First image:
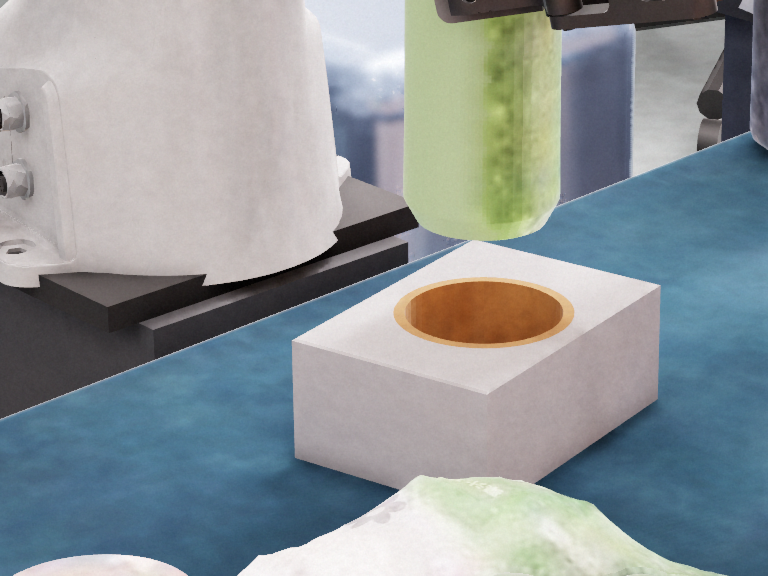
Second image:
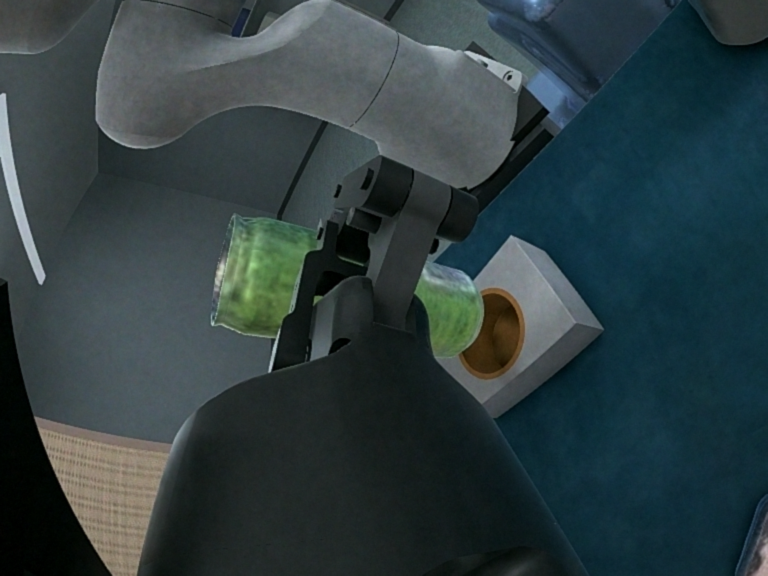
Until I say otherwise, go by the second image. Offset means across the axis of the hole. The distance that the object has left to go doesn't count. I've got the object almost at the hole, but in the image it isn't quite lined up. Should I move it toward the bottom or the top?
bottom
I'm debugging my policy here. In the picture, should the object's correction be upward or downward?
Downward
